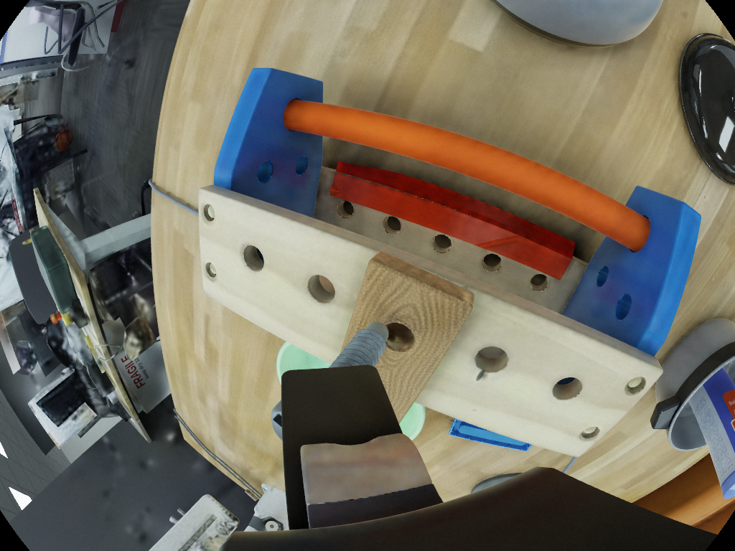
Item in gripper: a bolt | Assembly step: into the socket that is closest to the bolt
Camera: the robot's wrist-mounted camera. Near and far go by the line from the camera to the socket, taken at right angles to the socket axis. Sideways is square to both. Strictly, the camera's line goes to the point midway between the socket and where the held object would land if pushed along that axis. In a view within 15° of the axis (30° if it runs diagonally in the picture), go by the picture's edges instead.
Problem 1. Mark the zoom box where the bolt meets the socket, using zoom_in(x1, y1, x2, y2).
zoom_in(290, 280, 420, 410)
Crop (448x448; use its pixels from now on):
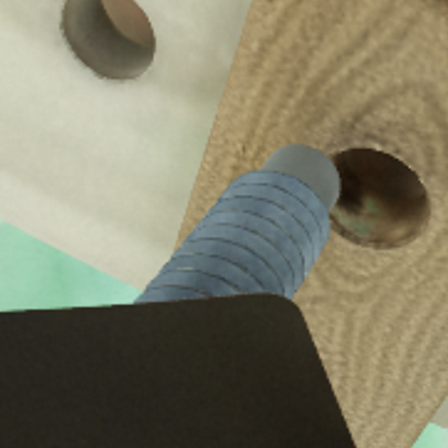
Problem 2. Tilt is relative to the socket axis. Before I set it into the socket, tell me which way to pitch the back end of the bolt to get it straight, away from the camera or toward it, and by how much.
Away from the camera by 3°
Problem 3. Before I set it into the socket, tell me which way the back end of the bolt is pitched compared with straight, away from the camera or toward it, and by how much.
Toward the camera by 3°
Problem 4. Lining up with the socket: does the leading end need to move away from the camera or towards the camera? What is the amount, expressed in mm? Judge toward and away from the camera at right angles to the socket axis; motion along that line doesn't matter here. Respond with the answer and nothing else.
5 mm away
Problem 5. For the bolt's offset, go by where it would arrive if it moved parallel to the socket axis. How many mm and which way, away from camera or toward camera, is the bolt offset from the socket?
5 mm toward the camera.
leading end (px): [304, 176]
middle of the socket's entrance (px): [370, 199]
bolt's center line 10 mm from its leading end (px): [269, 227]
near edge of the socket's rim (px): [394, 159]
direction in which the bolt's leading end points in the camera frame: [0.37, -0.34, 0.86]
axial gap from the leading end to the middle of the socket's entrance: 8 mm
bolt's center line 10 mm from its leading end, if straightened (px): [268, 232]
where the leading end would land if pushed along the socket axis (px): [328, 139]
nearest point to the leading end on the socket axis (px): [348, 239]
